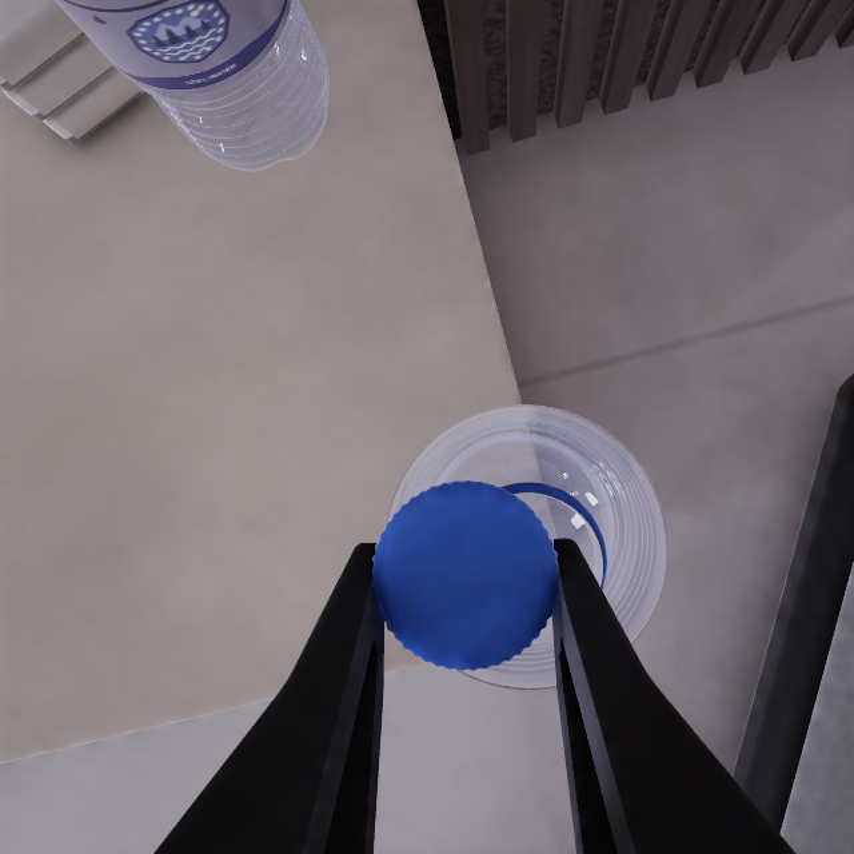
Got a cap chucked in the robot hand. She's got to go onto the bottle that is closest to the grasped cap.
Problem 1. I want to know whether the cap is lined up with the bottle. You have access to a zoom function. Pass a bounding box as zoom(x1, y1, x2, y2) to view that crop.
zoom(190, 290, 700, 800)
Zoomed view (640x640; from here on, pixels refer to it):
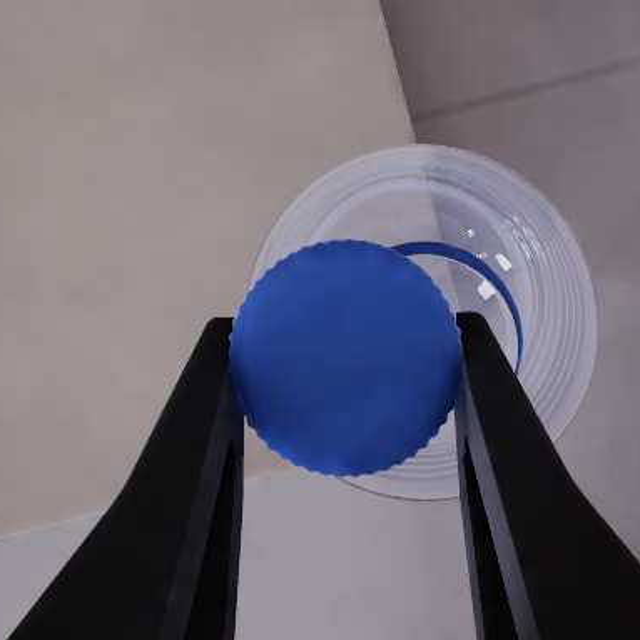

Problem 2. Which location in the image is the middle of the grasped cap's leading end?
(346, 352)

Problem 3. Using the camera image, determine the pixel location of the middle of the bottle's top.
(426, 346)

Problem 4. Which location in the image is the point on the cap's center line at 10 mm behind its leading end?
(345, 356)

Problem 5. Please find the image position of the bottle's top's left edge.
(336, 345)

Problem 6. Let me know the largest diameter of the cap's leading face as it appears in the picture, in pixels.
228

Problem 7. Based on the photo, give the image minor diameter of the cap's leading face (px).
223

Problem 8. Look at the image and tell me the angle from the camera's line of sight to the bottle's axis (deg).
5

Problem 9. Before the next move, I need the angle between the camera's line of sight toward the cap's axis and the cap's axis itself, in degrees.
3

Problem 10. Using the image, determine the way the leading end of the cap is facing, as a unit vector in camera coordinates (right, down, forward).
[0.06, 0.12, 0.99]

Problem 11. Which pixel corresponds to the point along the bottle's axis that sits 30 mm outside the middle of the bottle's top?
(434, 370)

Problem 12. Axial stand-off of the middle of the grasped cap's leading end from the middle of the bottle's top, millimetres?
Hard to tell when looking along the axis: roughly 10 to 26 mm. A side view would help.

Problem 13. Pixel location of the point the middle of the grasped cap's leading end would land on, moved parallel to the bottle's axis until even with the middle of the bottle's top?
(350, 344)

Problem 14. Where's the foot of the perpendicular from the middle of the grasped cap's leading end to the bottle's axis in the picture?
(429, 354)

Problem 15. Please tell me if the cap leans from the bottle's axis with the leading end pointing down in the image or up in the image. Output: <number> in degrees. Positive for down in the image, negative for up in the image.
+3

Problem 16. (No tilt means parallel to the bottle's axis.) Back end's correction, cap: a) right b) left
b

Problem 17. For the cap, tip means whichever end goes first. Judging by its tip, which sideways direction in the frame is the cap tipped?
Left

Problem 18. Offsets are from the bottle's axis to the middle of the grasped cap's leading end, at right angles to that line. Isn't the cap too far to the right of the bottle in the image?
No

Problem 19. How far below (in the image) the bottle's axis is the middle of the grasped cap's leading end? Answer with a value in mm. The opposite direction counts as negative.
-0.2

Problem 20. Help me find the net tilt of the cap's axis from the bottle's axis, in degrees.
3
